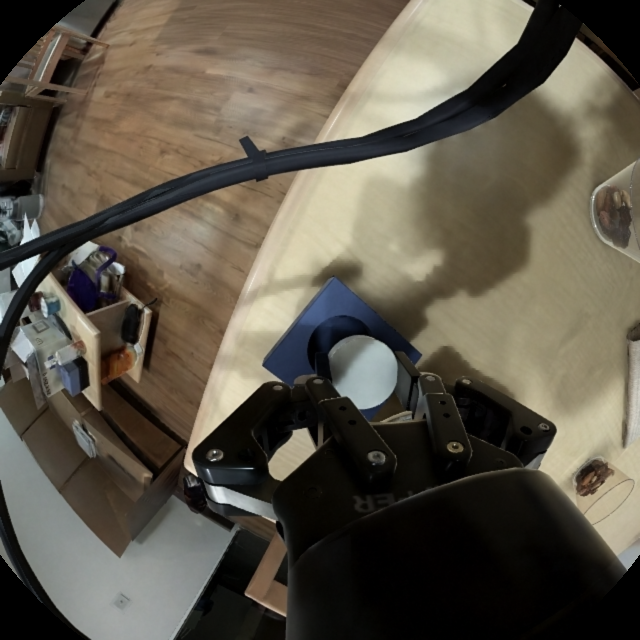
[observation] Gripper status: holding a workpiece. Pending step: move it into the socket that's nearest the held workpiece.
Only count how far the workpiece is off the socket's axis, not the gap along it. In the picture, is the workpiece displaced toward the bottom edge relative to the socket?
Yes

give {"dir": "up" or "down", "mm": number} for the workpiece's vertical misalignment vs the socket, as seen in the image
{"dir": "down", "mm": 12}
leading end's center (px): [358, 369]
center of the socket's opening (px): [342, 350]
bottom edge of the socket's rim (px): [341, 384]
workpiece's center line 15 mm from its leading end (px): [362, 374]
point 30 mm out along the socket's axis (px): [354, 360]
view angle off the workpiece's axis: 15°
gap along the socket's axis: 4 mm
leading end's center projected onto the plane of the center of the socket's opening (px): [356, 367]
